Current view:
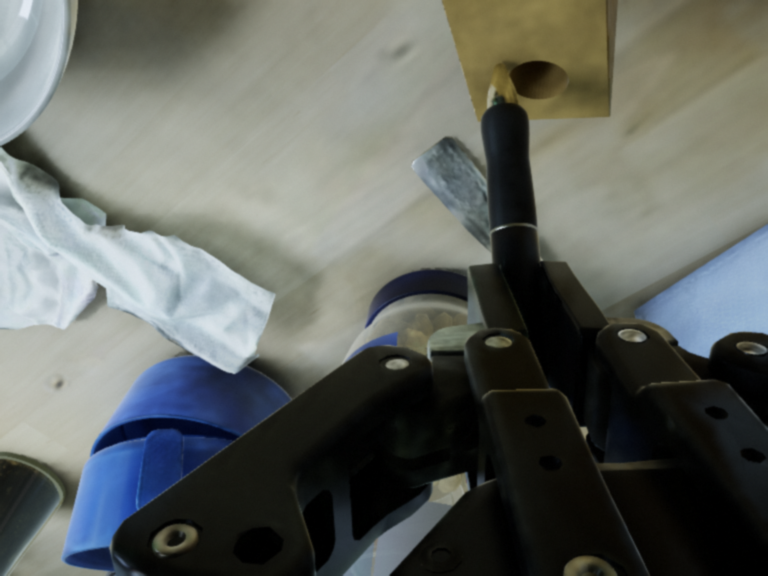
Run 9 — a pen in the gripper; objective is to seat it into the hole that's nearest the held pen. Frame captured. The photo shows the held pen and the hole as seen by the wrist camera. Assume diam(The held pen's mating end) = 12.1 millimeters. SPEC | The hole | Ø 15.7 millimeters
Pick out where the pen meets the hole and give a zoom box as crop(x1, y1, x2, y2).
crop(360, 0, 640, 280)
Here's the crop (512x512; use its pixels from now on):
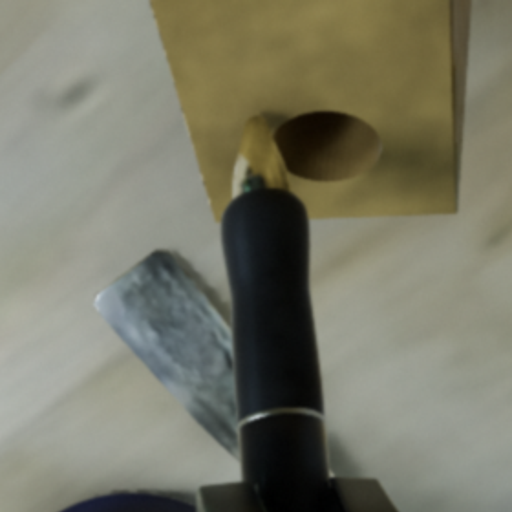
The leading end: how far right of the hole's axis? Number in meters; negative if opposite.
-0.0103
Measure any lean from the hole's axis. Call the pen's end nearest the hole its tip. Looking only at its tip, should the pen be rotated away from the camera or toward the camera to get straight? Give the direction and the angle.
Away from the camera, 5°
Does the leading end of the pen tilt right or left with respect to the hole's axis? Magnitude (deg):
11° left
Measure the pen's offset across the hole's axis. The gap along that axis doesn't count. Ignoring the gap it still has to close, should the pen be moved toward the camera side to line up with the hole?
No
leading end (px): [255, 120]
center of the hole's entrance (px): [325, 147]
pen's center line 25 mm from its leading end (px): [268, 279]
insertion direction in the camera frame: [0.17, -0.92, 0.36]
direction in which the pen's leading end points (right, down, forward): [-0.02, -0.95, 0.30]
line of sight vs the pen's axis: 56°
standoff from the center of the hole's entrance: 0.0012 m
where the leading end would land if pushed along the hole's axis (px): [256, 113]
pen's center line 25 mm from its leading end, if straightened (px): [235, 270]
